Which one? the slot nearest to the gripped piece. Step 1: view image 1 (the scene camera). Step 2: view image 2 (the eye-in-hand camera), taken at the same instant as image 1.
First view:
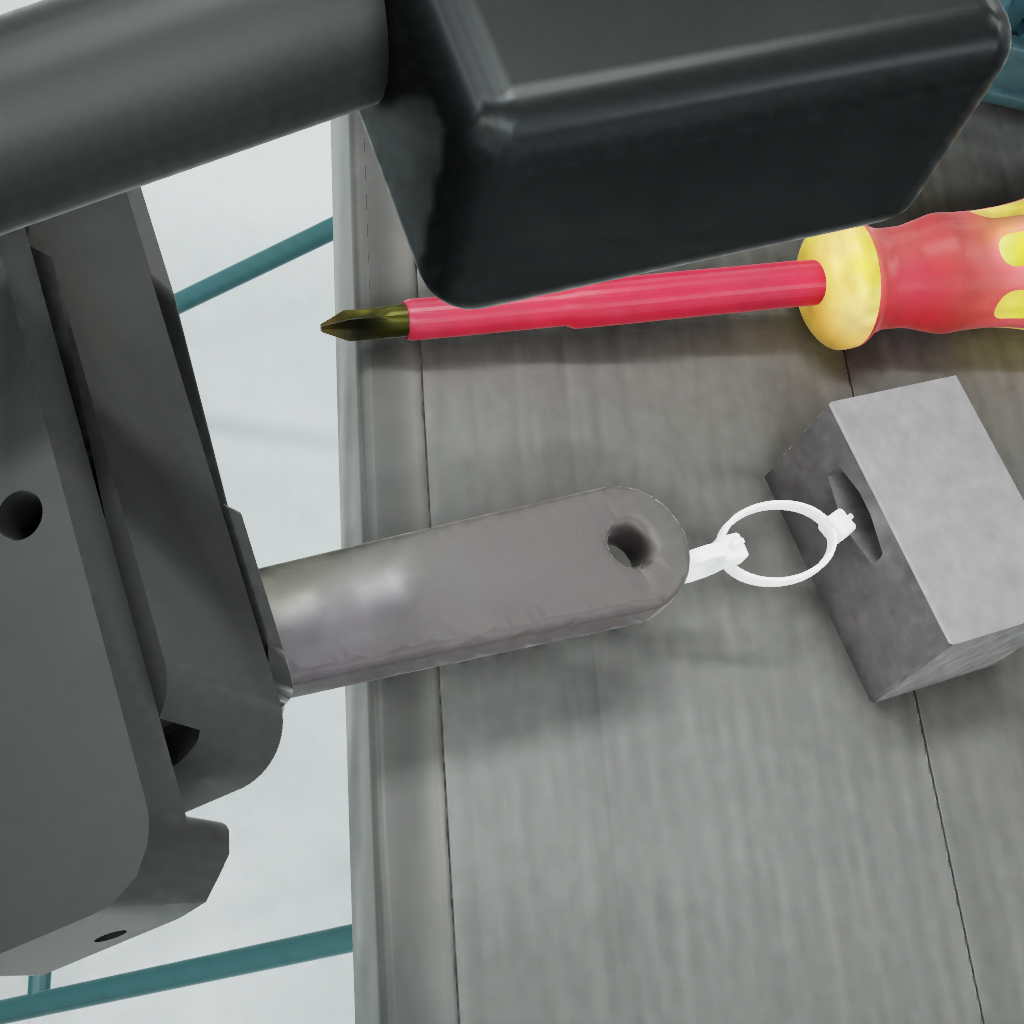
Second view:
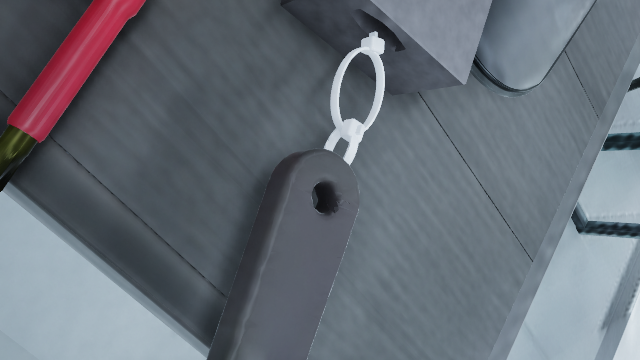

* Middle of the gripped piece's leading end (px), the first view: [853, 523]
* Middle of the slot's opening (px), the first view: [854, 514]
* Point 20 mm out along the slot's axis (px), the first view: [759, 538]
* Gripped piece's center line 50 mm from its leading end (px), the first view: [609, 583]
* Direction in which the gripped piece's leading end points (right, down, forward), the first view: [0.88, -0.19, 0.44]
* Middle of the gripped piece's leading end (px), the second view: [376, 34]
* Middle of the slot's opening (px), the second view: [378, 31]
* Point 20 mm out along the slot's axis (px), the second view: [352, 99]
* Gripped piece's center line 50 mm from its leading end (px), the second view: [316, 215]
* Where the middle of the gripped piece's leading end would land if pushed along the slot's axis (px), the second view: [376, 34]
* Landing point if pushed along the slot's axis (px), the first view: [853, 523]
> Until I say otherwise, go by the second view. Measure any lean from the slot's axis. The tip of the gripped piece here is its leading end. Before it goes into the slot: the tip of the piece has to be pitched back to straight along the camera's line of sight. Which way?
Toward the lens
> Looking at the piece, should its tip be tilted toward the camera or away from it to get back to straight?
toward
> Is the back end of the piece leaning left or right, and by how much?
Right, 1.6°
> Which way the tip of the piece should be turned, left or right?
It should be turned to the right.
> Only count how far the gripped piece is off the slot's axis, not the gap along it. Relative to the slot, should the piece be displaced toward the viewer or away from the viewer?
Toward the viewer
